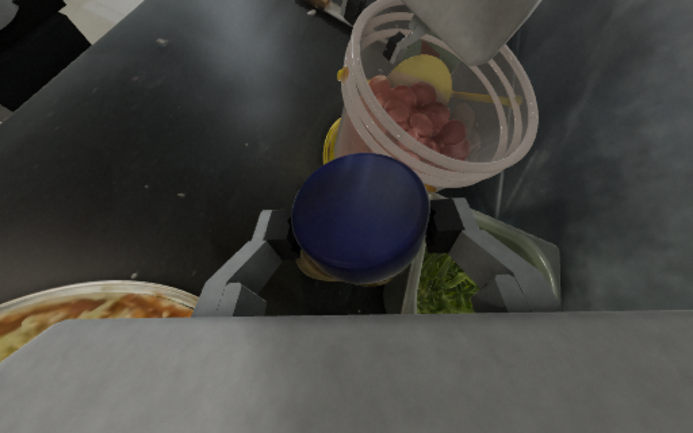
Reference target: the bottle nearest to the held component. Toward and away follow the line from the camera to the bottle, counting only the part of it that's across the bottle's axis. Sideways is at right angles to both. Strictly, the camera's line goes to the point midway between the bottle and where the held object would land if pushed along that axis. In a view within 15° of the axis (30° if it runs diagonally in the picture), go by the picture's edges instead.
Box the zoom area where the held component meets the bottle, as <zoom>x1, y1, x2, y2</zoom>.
<zoom>250, 100, 480, 330</zoom>
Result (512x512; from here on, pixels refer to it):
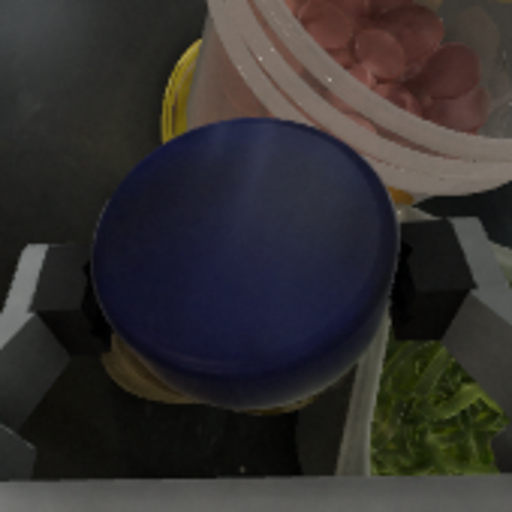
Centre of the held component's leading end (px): (248, 275)
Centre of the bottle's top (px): (287, 304)
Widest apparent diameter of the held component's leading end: 268 px
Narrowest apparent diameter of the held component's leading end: 235 px
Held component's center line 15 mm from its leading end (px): (238, 238)
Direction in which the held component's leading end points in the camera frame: [0.18, 0.50, 0.85]
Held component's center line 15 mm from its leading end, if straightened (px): (273, 257)
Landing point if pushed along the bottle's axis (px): (220, 295)
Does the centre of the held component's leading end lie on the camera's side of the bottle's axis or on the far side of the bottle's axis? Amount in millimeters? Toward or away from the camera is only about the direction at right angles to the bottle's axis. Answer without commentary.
15.5 mm to the camera's side
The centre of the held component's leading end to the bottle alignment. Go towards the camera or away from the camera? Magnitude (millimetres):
15.5 mm away
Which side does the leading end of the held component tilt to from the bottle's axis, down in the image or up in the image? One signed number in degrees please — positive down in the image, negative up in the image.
+25
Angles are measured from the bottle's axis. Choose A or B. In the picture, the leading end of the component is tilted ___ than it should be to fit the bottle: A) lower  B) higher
A
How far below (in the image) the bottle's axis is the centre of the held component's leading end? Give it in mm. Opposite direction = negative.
-10.5
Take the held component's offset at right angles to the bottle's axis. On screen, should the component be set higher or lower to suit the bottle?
lower
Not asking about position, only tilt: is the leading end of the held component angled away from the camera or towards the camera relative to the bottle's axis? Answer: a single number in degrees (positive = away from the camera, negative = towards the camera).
+15
